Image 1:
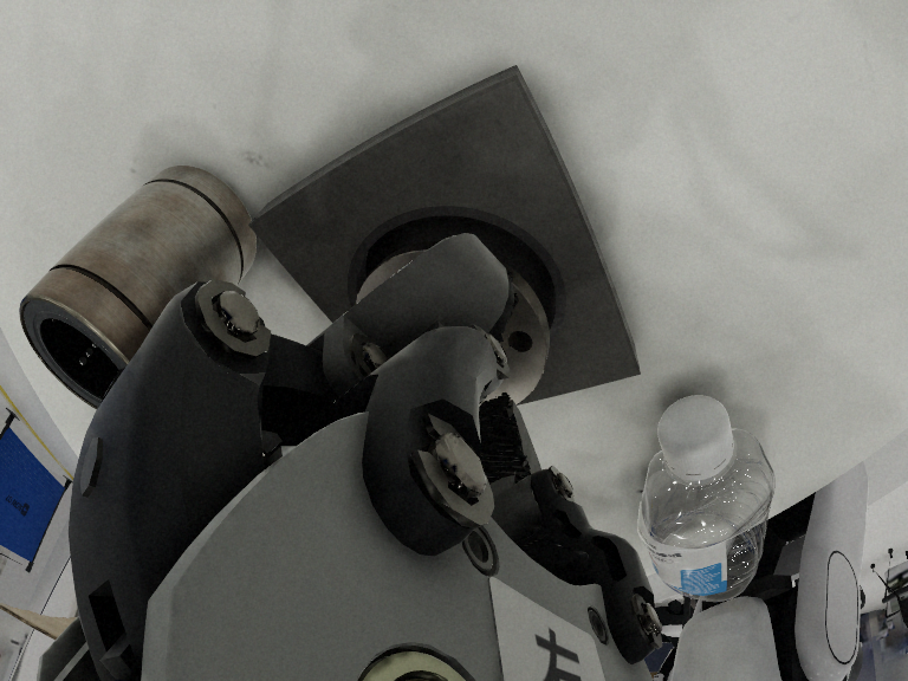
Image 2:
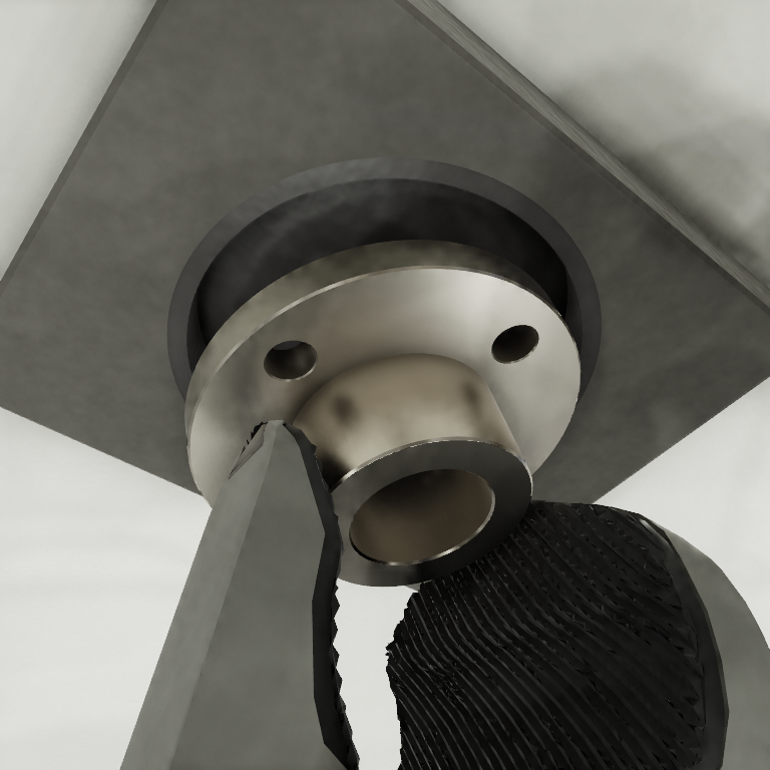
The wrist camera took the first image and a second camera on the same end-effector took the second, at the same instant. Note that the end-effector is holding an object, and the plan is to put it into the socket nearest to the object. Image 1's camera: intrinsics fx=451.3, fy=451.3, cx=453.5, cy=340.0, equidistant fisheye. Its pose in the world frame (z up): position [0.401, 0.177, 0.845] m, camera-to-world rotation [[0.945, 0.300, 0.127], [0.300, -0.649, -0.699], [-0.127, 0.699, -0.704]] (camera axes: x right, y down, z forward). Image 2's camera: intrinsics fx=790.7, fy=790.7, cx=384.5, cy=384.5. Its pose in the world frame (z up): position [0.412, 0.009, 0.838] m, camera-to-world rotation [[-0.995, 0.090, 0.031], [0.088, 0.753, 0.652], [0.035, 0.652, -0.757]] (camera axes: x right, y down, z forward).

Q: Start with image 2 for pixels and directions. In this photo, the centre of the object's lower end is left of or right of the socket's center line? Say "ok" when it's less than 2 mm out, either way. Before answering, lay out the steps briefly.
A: Leading end at (382, 403), socket at (385, 359)
Gap along the axis ≈ 10.8 mm
Pushed straight in, it lands at (380, 357)
Its miss has a component of 5.4 px left
Scale that way ≈ 6.31 px/mm
Offset = 5.4 / 6.31 = 0.9 mm
Answer: ok
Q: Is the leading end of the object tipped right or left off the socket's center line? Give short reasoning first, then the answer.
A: Leading end at (382, 403)
20 mm back along its center line: (419, 509)
If it were straight, that would be at (387, 508)
The difference has a component of 31.7 px right
At about 7.73 px/mm, that's 31.7 / 7.73 = 4.1 mm
Its rear end leans asin(4.1 / 20) = 12° that way, so its leading end points left
Answer: left
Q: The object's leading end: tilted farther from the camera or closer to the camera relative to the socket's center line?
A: closer
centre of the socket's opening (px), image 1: (454, 305)
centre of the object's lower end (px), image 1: (451, 331)
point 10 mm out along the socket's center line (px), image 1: (449, 327)
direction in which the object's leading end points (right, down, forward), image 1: [0.29, -0.58, 0.76]
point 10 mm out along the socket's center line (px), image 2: (388, 401)
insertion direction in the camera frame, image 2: [-0.04, -0.65, 0.76]
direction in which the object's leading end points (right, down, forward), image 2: [-0.24, -0.67, 0.70]
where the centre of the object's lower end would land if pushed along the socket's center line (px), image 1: (456, 306)
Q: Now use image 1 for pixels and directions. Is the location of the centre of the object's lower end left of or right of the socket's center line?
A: right
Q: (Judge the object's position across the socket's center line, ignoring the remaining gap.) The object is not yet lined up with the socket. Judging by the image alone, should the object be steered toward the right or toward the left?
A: Toward the left
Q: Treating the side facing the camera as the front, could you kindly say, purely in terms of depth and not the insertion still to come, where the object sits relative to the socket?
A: Behind it
